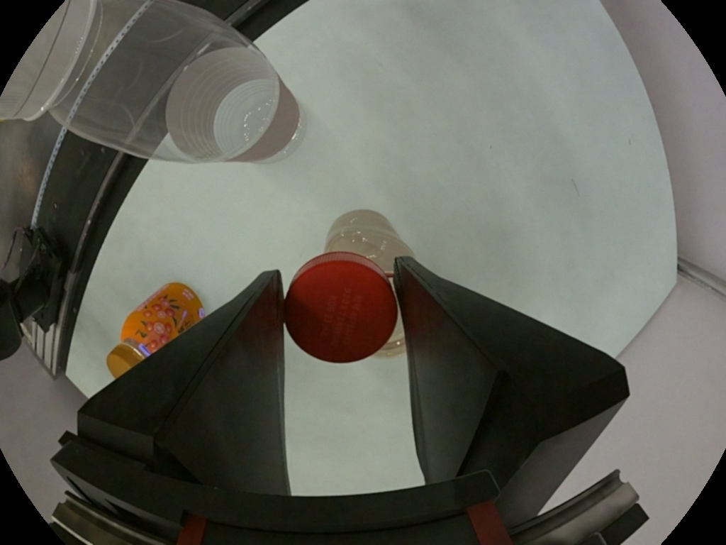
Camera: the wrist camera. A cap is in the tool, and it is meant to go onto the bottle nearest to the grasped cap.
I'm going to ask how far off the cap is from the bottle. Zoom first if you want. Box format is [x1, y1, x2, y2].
[200, 150, 480, 430]
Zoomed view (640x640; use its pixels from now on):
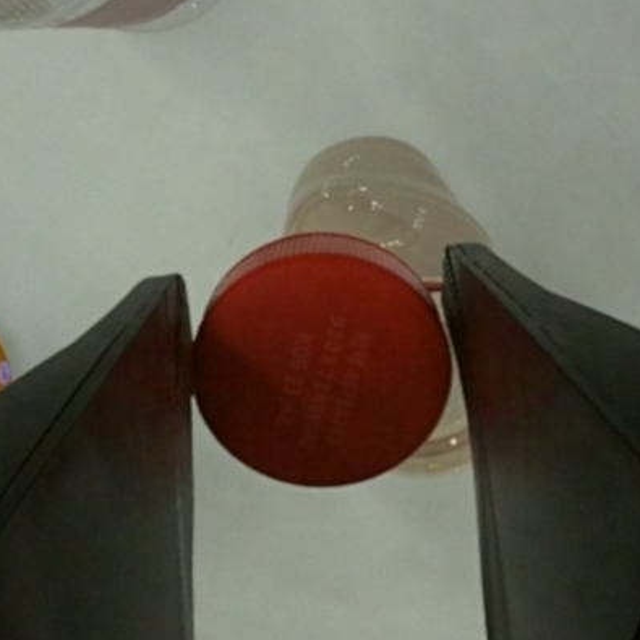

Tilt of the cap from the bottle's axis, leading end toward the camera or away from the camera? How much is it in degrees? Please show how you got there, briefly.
If it were straight, the cap would be seen about 29° from end-on
It's seen about 25° from end-on
Its rear end leans 29 - 25 = 4° toward the camera, so its leading end points away from the camera
Answer: away, 4°

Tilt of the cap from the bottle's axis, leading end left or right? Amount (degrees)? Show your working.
Leading end at (321, 351)
10 mm back along its center line: (321, 379)
If it were straight, that would be at (321, 383)
The difference has a component of 0.9 px right
At about 6.68 px/mm, that's 0.9 / 6.68 = 0.1 mm
Its rear end leans asin(0.1 / 10) = 1° that way, so its leading end points left
Answer: left, 1°

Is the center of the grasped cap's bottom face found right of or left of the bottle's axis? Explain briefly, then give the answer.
Leading end at (321, 351), bottle at (433, 410)
Gap along the axis ≈ 6.2 mm
Pushed straight on, it lands at (321, 333)
Its miss has a component of 99.2 px left
Scale that way ≈ 5.61 px/mm
Offset = 99.2 / 5.61 = 17.7 mm
Answer: left

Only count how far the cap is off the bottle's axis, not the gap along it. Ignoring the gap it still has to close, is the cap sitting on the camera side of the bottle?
Yes

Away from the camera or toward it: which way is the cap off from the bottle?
toward

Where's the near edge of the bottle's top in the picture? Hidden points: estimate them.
(424, 328)

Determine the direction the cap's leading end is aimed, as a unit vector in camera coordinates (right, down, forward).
[-0.07, -0.32, 0.95]

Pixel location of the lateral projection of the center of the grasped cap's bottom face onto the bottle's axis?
(438, 429)
